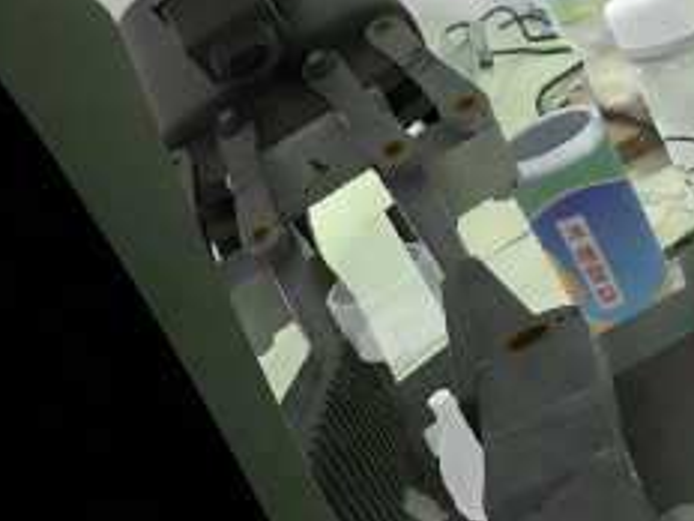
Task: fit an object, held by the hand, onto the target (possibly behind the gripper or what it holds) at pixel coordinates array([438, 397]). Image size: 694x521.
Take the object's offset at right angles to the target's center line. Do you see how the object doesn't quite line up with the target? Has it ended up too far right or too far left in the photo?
It's ended up too far right.
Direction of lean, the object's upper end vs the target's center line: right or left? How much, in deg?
right, 3°
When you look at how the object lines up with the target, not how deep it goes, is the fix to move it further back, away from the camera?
Yes
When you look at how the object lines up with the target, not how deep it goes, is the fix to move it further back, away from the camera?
Yes
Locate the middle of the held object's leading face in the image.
[420, 351]
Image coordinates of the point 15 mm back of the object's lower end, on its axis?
[381, 283]
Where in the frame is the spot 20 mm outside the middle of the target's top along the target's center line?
[384, 317]
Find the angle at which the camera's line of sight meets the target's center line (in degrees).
60°
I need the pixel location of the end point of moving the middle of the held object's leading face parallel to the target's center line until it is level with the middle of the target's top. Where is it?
[457, 405]
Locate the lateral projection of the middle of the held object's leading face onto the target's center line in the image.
[402, 345]
